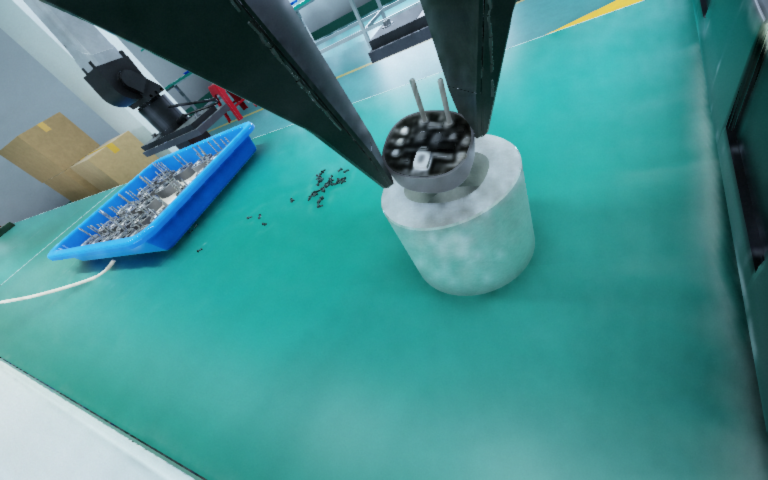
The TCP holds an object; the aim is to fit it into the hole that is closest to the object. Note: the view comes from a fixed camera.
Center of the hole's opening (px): (444, 176)
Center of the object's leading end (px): (432, 162)
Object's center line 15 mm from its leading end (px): (422, 132)
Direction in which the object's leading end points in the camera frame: [0.34, 0.36, 0.87]
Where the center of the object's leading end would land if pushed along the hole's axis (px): (437, 174)

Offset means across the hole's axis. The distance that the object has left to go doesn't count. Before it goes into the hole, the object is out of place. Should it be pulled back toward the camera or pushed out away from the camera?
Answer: Pulled back

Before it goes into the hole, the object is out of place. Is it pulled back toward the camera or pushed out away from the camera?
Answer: Pushed out

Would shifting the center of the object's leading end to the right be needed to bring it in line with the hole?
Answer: Yes

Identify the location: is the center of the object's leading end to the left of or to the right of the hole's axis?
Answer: Left

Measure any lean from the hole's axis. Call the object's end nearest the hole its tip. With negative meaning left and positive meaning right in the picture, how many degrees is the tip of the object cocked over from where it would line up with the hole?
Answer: -2°

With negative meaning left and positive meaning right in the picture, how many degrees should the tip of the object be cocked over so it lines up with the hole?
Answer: 2°

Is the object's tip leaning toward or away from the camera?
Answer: It's leaning away from the camera.
